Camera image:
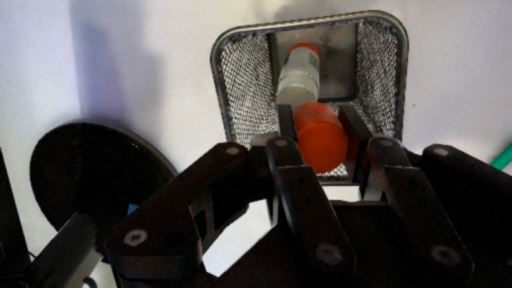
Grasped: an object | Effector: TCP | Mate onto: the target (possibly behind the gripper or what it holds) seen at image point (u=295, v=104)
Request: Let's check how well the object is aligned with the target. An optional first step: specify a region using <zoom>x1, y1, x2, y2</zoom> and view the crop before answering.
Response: <zoom>250, 60, 390, 200</zoom>
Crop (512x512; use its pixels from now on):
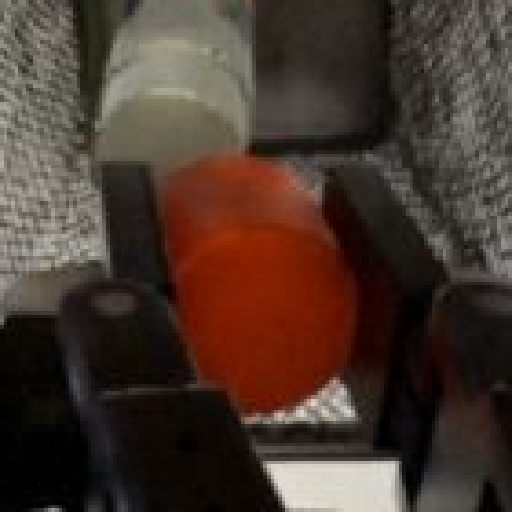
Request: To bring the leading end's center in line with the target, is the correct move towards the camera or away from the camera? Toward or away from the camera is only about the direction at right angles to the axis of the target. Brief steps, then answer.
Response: Leading end at (225, 244), target at (165, 163)
Gap along the axis ≈ 18.6 mm
Pushed straight on, it lands at (228, 191)
Its miss has a component of 23.8 px away from the camera
Scale that way ≈ 5.96 px/mm
Offset = 23.8 / 5.96 = 4.0 mm
Answer: towards
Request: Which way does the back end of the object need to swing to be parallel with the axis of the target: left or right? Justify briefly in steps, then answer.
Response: Leading end at (225, 244)
20 mm back along its center line: (248, 308)
If it were straight, that would be at (223, 313)
The difference has a component of 24.6 px right
At about 7.93 px/mm, that's 24.6 / 7.93 = 3.1 mm
Its back end leans asin(3.1 / 20) = 9° that way, so its leading end points left
Answer: left
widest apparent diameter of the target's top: 155 px
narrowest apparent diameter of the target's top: 141 px
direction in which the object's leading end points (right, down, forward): [0.01, -0.46, 0.89]
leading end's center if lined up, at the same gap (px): (158, 213)
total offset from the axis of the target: 10.7 mm
